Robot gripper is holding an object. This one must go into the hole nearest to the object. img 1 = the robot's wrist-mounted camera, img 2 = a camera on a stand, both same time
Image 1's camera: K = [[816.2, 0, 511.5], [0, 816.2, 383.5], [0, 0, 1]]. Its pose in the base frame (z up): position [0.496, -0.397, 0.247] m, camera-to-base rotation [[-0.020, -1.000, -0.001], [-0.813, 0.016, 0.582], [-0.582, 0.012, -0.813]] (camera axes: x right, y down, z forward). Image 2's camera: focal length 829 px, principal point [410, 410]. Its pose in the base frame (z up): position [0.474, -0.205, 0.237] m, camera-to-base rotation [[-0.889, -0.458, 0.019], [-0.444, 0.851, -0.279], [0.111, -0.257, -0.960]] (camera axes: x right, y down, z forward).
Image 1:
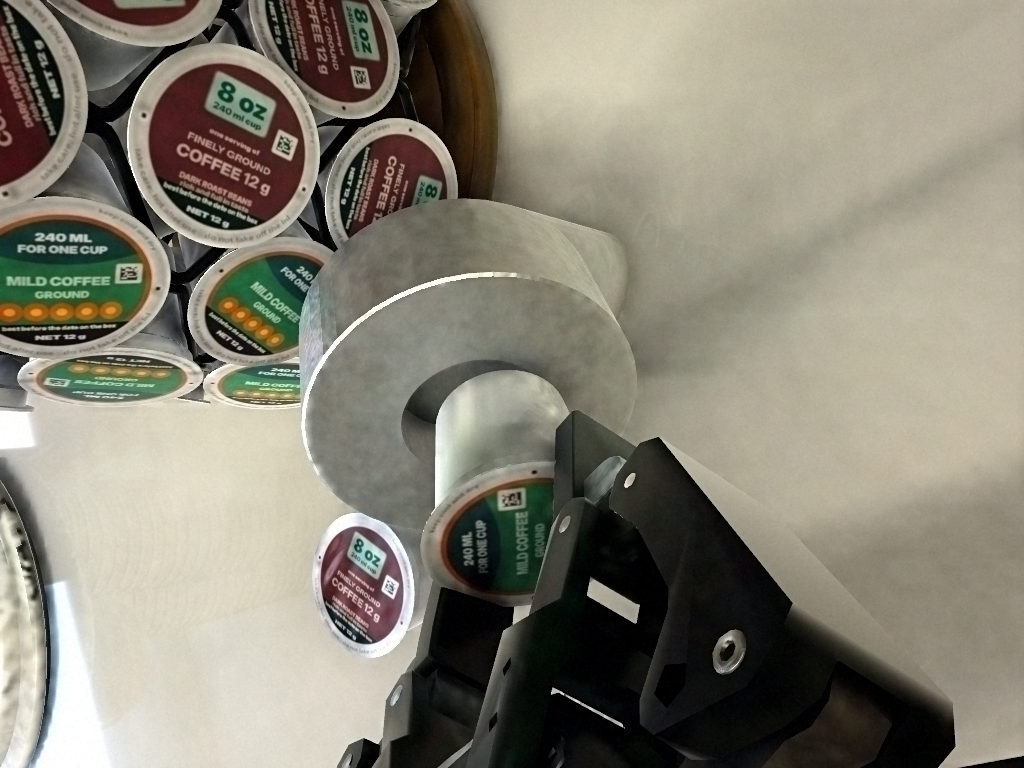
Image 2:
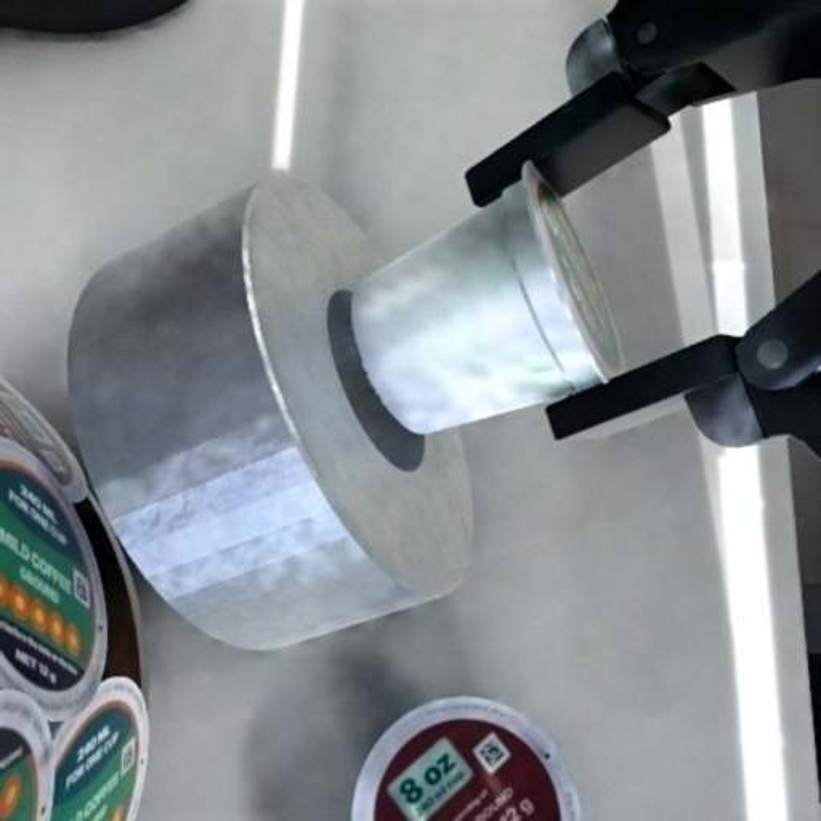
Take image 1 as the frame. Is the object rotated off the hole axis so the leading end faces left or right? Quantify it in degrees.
right, 3°

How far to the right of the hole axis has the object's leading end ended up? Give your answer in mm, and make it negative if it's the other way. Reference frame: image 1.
6.6

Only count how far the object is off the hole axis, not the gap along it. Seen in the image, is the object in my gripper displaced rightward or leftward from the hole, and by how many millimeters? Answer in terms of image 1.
Rightward, 6.6 mm

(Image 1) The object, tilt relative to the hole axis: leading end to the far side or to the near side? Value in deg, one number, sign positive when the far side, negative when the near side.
2
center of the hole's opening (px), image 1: [476, 419]
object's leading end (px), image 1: [500, 417]
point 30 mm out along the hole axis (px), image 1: [497, 497]
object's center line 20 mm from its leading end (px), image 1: [511, 468]
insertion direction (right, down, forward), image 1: [-0.21, -0.62, 0.75]
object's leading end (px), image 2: [390, 359]
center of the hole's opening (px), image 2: [379, 379]
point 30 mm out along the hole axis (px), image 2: [508, 325]
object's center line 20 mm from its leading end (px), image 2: [471, 324]
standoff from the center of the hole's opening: 2.0 mm
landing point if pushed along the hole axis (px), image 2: [382, 362]
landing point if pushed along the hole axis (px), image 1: [498, 413]
